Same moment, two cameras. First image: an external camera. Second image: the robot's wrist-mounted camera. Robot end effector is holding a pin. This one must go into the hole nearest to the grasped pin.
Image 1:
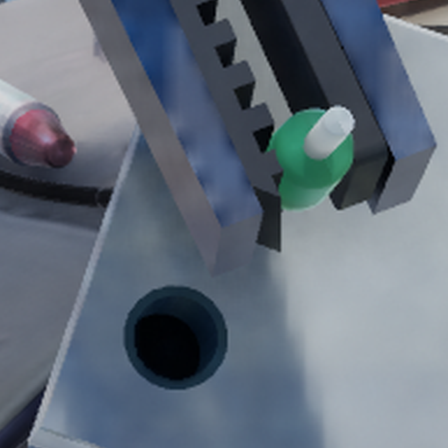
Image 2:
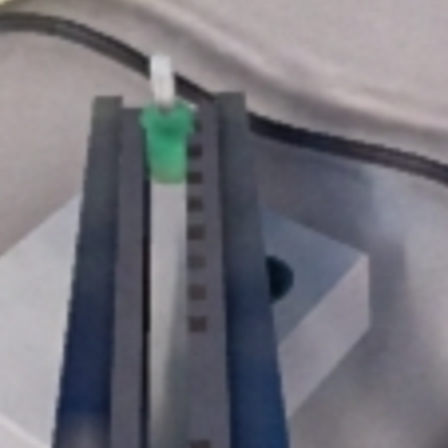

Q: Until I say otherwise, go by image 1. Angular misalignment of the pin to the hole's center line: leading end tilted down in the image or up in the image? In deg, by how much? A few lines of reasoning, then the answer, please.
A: Leading end at (293, 172)
10 mm back along its center line: (319, 143)
If it were straight, that would be at (321, 140)
The difference has a component of 2.6 px down in the image
At about 12.33 px/mm, that's 2.6 / 12.33 = 0.2 mm
Its back end leans asin(0.2 / 10) = 1° that way, so its leading end points up in the image
Final answer: Up, 1°
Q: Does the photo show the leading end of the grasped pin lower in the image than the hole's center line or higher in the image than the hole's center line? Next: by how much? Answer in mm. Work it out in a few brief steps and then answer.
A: Leading end at (293, 172), hole at (175, 337)
Gap along the axis ≈ 26.0 mm
Pushed straight in, it lands at (234, 239)
Its miss has a component of 98.2 px up in the image
Scale that way ≈ 10.01 px/mm
Offset = 98.2 / 10.01 = 9.8 mm
Final answer: Higher, 9.8 mm
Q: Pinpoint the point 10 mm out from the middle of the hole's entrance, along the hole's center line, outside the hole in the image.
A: (193, 319)
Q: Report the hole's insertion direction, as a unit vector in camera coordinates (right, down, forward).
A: [-0.05, 0.12, 0.99]
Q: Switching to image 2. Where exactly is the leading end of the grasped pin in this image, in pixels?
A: (172, 170)
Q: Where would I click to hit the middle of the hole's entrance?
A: (256, 279)
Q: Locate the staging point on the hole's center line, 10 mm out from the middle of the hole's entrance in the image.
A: (251, 225)
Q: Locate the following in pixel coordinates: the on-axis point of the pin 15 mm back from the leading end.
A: (161, 69)
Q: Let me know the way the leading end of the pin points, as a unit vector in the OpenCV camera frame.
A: [0.10, 0.84, 0.53]
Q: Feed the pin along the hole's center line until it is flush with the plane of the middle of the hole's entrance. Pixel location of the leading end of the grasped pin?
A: (193, 321)
